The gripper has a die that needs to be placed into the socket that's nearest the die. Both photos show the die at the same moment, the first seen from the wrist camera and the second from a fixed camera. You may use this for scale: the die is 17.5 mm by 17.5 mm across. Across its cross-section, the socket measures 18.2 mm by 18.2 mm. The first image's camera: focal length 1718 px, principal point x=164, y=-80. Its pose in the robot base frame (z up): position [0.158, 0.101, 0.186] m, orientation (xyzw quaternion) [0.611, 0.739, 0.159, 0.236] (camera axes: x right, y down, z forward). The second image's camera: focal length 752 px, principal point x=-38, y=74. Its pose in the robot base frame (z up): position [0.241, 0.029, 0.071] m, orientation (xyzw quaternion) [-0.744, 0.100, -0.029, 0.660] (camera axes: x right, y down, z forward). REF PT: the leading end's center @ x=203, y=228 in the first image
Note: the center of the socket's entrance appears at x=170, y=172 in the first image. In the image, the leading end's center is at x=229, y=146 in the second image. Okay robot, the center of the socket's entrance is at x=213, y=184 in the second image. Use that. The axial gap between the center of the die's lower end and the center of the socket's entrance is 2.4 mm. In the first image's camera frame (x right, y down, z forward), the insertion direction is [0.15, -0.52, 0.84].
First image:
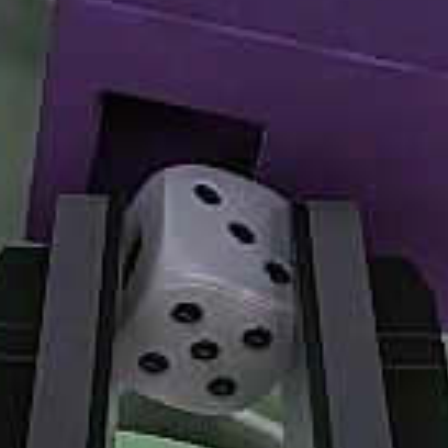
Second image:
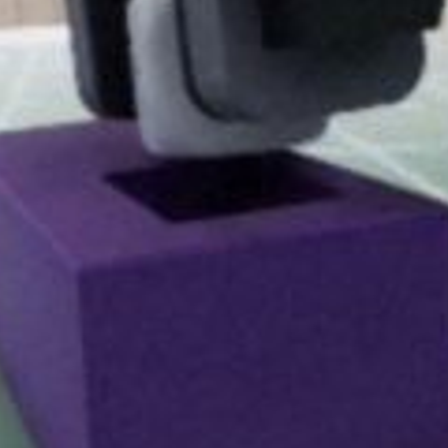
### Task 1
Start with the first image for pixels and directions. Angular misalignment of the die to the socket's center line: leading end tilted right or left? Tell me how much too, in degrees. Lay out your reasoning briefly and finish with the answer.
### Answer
Leading end at x=203, y=228
10 mm back along its center line: x=204, y=297
If it were straight, that would be at x=190, y=295
The difference has a component of 14.3 px right
At about 9.92 px/mm, that's 14.3 / 9.92 = 1.4 mm
Its tail end leans asin(1.4 / 10) = 8° that way, so its leading end points left
Answer: Left, 8°

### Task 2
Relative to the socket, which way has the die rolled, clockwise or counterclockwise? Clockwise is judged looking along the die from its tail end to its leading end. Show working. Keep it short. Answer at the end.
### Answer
Across its leading end, its midline runs from x=128, y=201 to x=276, y=255
Matched to the socket, that would run from x=121, y=219 to x=284, y=238
So it's rolled about 17° clockwise
Answer: Clockwise

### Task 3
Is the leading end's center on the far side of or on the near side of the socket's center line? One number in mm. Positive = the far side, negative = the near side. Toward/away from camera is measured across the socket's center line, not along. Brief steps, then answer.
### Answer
The first image: leading end at x=203, y=228, socket at x=170, y=172
The second image: leading end at x=229, y=146, socket at x=213, y=184
Let g be the gap along the axis, d the offset away from the first image's camera, and s the offset to the right in the first image
s ≈ 4.7 mm
In the first image it looks 4.9 mm out along the axis: 0.66 g + 0.75 d - 0.01 s = 4.9
In the second image it looks 4.1 mm out along the axis: 0.96 g + 0.13 d + 0.25 s = 4.1
Solving: g = 2.4 mm, d = 4.4 mm
Answer: 4.4

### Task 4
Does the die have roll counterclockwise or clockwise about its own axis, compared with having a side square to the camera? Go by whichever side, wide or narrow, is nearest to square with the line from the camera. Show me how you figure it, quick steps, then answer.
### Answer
Across its leading end, its midline runs from x=128, y=201 to x=276, y=255
Square to the camera, that would run from x=121, y=229 to x=286, y=228
So it's rolled about 27° clockwise
Answer: Clockwise
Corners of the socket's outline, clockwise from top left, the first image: x=96, y=87, x=269, y=124, x=240, y=252, x=76, y=217
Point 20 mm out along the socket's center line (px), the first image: x=138, y=306
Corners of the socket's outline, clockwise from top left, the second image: x=96, y=175, x=245, y=153, x=355, y=195, x=171, y=224
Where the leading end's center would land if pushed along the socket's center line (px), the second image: x=230, y=167
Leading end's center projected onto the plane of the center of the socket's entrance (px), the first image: x=206, y=213

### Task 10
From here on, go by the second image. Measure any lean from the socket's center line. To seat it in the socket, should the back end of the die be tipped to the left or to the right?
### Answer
right

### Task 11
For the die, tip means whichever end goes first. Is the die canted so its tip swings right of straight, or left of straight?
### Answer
Right
